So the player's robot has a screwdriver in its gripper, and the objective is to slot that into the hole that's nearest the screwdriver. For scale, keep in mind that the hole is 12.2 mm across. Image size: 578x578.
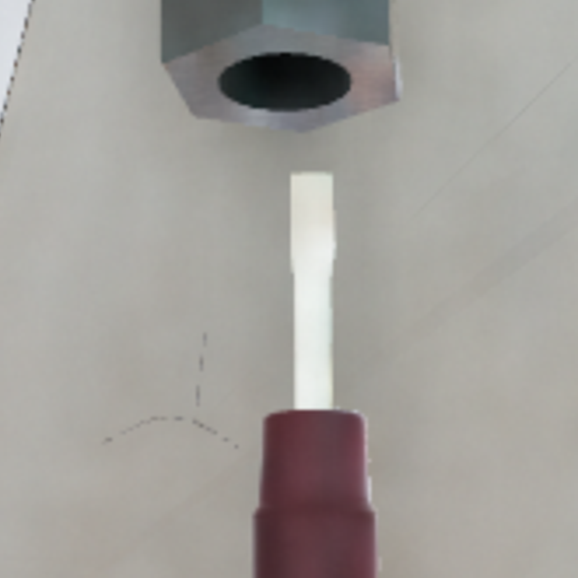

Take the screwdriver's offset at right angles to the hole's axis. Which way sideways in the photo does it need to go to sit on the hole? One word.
left
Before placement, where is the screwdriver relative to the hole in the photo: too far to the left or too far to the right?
It's too far to the right.
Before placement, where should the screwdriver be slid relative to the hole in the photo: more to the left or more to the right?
It should be slid more to the left.
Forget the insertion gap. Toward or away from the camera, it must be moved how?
Toward the camera
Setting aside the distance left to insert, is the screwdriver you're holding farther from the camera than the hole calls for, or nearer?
Farther
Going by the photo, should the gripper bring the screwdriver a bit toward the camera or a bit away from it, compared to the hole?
A bit toward the camera, 3.1 mm.
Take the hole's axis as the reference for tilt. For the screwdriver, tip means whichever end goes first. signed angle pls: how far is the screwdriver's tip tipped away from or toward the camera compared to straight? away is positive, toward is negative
-5°
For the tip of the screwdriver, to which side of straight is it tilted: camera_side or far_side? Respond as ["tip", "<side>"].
["tip", "camera_side"]
